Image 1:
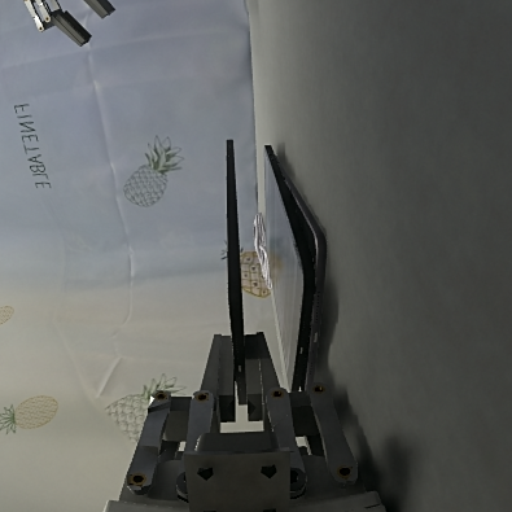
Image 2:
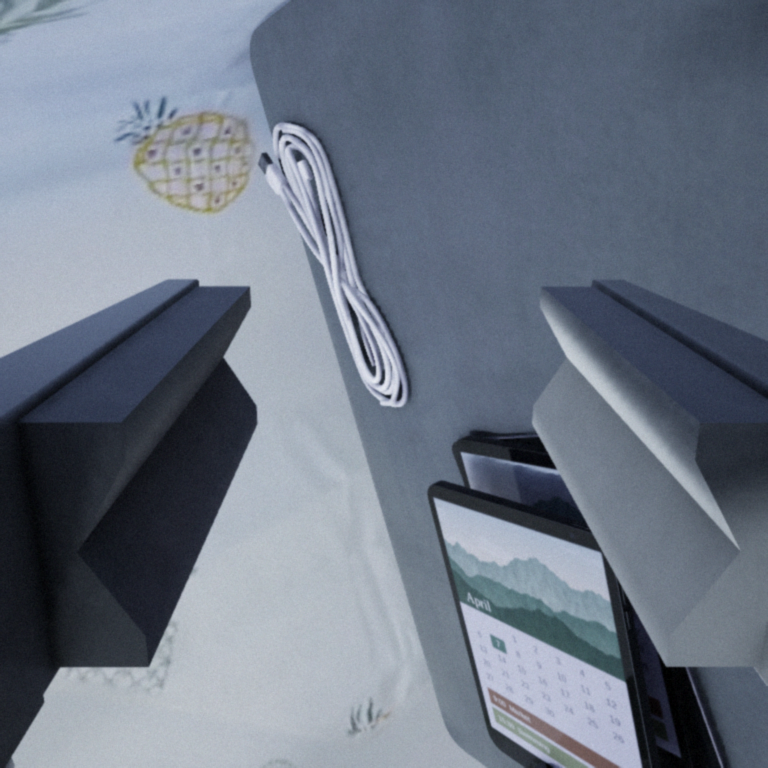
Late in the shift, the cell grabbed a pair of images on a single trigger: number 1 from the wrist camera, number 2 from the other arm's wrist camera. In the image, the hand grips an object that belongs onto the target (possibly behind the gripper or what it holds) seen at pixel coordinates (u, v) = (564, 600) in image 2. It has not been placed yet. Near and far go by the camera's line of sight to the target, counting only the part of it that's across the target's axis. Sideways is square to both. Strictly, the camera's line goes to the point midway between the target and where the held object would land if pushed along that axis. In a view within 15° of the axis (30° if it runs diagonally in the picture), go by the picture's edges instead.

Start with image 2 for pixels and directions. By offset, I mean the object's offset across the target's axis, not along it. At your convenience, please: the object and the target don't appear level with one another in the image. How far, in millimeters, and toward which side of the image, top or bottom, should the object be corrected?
Toward the top, 16 mm

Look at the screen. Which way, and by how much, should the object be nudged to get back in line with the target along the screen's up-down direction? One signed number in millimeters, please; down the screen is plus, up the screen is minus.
-16 mm

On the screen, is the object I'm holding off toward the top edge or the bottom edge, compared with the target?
bottom

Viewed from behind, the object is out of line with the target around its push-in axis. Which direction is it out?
Clockwise

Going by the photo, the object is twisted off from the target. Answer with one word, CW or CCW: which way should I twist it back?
CCW

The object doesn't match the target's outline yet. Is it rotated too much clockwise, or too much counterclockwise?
It's rotated too much clockwise.
